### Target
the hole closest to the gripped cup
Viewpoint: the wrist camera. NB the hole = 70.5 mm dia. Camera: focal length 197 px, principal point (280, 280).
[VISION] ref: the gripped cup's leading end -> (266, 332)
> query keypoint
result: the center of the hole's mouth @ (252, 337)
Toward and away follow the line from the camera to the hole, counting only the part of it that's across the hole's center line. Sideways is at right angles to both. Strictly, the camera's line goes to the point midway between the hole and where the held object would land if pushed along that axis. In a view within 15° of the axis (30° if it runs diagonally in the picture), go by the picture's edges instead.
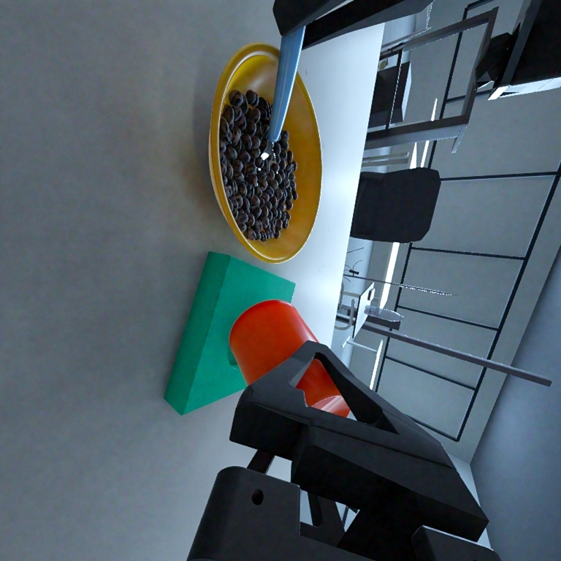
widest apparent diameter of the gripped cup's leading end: 76 px
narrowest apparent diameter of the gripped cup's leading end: 56 px
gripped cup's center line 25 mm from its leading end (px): (277, 350)
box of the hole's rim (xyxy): [227, 305, 271, 369]
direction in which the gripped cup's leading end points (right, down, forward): [-0.40, -0.39, 0.83]
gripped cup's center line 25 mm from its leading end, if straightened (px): (289, 342)
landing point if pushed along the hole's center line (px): (245, 323)
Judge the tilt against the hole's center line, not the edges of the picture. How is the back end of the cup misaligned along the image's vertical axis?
Tilted down
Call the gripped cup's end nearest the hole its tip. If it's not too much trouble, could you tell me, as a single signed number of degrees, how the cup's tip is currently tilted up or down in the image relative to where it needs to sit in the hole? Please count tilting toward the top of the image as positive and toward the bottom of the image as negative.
+25°
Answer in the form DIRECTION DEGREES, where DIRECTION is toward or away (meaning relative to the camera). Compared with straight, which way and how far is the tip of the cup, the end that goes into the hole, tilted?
away 21
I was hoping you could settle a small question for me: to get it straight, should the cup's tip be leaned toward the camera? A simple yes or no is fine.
Yes
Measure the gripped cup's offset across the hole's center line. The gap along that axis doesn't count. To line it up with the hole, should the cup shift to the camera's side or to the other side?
the other side
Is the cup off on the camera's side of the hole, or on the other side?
the camera's side
